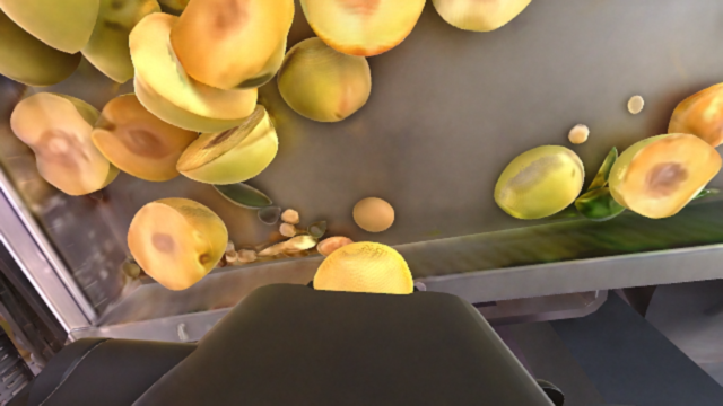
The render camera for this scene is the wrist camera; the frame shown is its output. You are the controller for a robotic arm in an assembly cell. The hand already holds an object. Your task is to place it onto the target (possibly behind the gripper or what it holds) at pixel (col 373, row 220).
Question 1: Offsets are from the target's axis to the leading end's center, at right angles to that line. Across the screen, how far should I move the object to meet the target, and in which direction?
2.8 mm to the right
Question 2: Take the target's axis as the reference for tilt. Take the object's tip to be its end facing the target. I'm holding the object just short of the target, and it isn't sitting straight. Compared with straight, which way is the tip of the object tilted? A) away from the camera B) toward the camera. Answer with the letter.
A
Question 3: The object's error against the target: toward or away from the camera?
Away
